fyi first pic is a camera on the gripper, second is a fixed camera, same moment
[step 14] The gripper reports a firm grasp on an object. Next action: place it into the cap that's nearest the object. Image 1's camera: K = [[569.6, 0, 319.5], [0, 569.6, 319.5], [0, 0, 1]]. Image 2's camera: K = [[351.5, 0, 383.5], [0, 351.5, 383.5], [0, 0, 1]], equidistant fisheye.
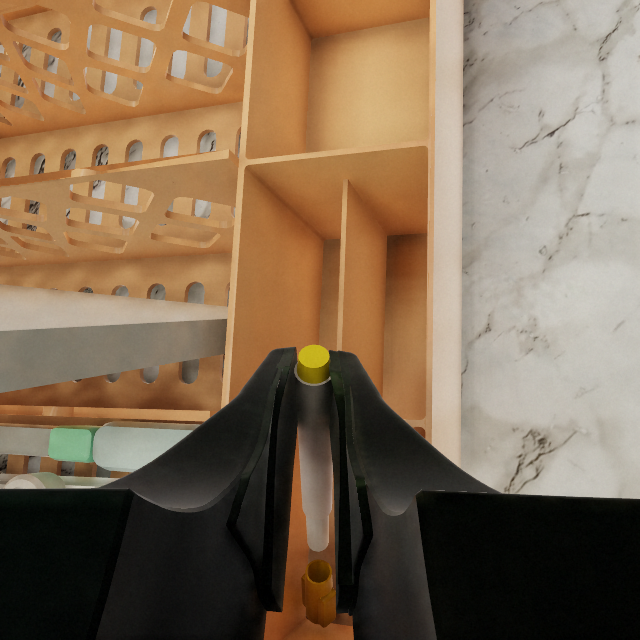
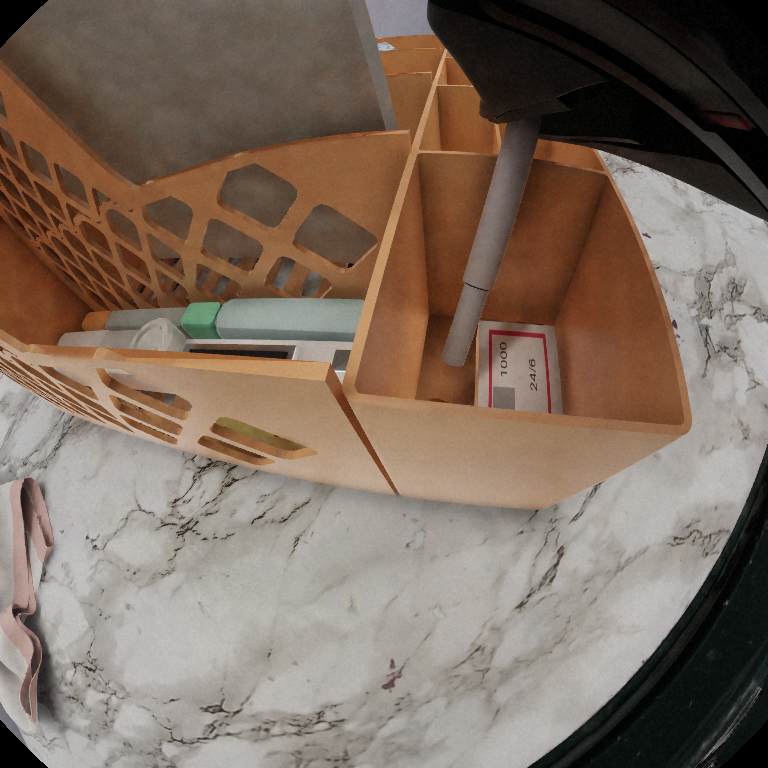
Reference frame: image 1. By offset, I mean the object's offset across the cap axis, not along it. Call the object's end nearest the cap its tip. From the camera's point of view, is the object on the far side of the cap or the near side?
The far side
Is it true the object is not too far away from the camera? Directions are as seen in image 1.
No
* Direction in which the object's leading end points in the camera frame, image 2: [-0.22, 0.84, 0.49]
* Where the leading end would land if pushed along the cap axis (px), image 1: (318, 563)
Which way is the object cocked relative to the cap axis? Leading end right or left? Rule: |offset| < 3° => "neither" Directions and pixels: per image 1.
neither
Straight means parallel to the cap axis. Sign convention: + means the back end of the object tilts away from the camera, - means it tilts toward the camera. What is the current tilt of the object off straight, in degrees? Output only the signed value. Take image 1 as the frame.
-9
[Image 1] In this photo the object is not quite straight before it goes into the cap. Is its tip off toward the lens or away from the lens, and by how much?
Away from the lens, 9°
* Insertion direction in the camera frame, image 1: [0.00, 0.81, 0.59]
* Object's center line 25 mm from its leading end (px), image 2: (476, 287)
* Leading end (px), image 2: (452, 360)
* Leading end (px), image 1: (318, 541)
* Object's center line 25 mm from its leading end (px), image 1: (317, 507)
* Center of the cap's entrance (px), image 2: (442, 404)
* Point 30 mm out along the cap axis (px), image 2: (469, 315)
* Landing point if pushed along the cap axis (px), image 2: (440, 400)
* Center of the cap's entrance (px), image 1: (318, 571)
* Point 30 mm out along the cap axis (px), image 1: (318, 522)
